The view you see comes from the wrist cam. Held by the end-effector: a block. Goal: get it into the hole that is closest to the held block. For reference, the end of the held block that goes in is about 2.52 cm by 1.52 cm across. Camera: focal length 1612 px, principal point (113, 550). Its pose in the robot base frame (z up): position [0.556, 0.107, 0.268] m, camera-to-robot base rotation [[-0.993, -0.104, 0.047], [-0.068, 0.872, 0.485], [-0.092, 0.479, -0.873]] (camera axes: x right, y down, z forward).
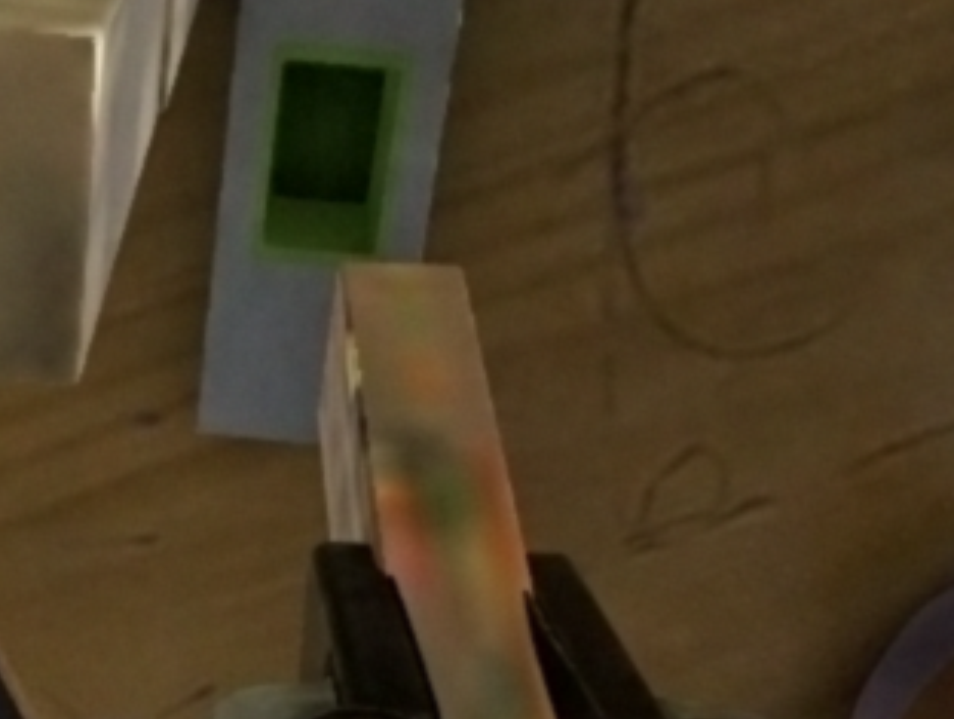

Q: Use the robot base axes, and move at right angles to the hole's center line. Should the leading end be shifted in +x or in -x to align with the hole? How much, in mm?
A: +x, 8 mm
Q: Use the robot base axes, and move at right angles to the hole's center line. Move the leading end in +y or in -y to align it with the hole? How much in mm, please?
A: -y, 14 mm
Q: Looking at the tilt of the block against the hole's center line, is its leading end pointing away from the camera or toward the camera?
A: toward
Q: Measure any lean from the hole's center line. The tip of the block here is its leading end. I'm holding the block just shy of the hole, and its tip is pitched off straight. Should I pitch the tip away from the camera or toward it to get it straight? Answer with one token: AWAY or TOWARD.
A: AWAY
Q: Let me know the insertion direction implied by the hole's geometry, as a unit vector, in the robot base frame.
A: [0.00, 0.00, -1.00]
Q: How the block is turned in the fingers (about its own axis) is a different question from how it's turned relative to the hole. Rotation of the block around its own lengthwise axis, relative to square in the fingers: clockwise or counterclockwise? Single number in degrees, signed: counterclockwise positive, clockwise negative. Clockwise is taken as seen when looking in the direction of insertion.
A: 2
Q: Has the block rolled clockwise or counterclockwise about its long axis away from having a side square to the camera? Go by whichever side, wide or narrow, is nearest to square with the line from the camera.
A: clockwise
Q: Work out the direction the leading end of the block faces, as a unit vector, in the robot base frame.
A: [0.07, -0.27, -0.96]
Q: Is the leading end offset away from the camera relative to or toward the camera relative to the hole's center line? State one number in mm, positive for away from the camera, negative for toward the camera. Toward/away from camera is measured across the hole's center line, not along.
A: 16
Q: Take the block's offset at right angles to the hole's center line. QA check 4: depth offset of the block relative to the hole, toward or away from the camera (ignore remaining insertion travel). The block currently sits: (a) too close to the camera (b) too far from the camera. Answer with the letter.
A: b
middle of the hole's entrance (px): (330, 160)
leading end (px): (386, 343)
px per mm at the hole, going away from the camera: 7.1
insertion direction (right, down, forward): [0.09, -0.48, 0.87]
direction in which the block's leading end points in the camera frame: [0.04, -0.70, 0.71]
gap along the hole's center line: 31 mm
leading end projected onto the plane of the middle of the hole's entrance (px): (374, 265)
